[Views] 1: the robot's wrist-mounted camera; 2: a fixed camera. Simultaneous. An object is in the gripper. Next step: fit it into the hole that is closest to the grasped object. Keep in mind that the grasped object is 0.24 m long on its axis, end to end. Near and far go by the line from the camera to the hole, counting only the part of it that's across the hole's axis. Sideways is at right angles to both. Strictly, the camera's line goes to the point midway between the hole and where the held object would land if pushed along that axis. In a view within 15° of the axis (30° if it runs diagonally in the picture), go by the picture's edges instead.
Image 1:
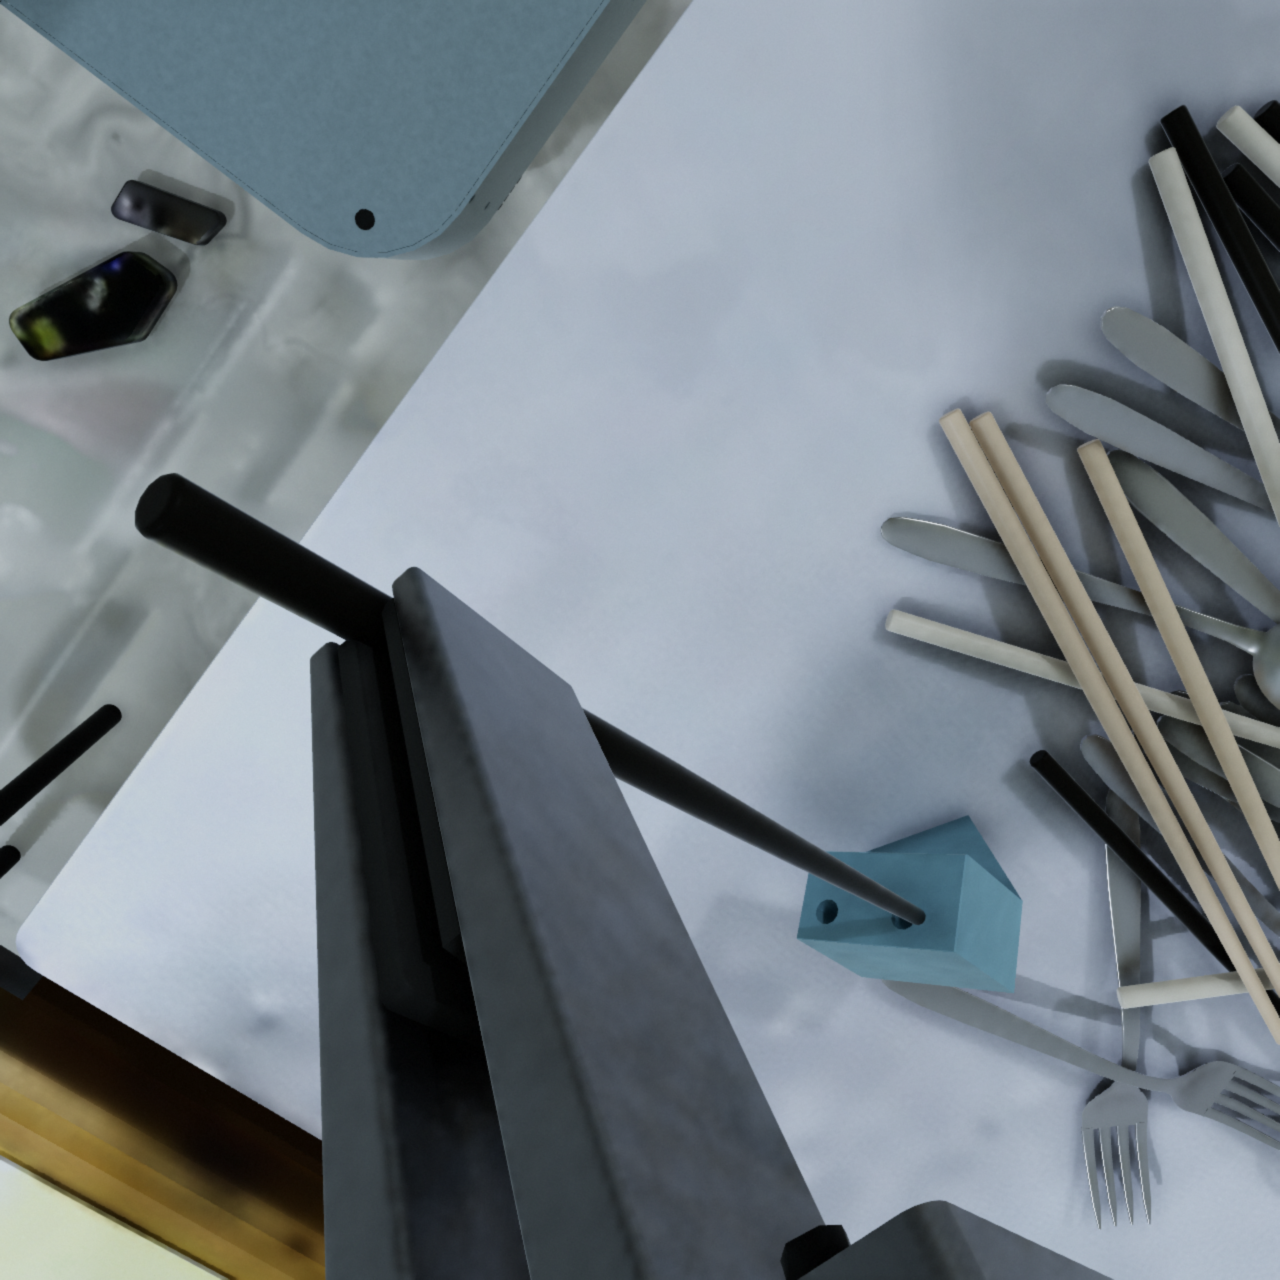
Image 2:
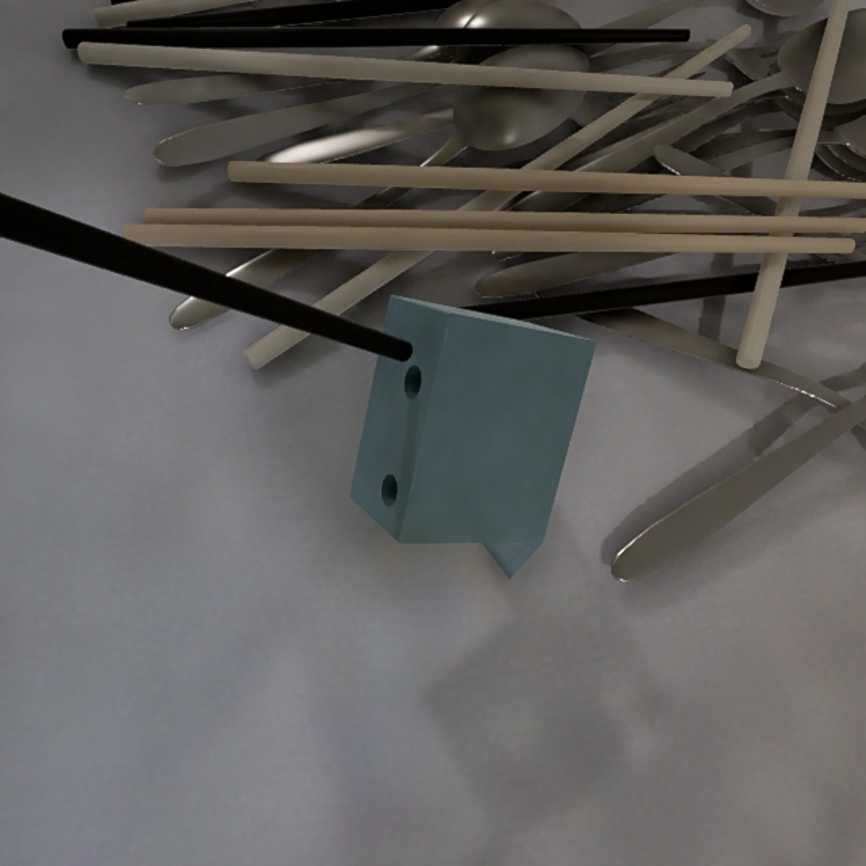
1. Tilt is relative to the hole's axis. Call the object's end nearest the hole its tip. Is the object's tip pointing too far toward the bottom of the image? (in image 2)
Yes
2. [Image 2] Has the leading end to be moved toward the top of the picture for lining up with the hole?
No
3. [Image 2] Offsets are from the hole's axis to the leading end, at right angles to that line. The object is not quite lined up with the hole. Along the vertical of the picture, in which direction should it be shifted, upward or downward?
Downward
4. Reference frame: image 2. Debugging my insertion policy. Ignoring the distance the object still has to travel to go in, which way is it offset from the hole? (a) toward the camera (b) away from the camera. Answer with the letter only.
a
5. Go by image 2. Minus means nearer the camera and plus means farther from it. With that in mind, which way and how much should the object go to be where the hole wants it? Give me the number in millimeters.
+1.7 mm
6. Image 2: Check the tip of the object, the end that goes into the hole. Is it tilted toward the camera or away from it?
Away from it
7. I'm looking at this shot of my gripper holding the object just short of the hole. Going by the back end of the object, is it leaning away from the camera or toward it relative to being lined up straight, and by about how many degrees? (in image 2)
Toward the camera, 9.0°
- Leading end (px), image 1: (918, 917)
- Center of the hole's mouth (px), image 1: (903, 916)
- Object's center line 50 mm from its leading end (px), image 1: (851, 880)
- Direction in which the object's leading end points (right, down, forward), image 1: [0.51, 0.37, 0.77]
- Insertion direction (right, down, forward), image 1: [0.61, 0.48, 0.63]
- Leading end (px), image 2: (407, 352)
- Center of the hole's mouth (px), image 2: (412, 381)
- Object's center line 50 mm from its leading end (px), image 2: (171, 272)
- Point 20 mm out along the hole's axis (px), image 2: (324, 370)
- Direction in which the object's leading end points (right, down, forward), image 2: [0.73, 0.18, 0.66]
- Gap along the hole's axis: 0.0031 m
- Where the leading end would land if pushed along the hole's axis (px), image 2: (420, 354)
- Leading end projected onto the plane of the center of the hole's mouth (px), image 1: (923, 920)
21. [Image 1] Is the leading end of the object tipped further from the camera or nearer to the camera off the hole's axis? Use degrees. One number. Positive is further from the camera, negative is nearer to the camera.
+11.4
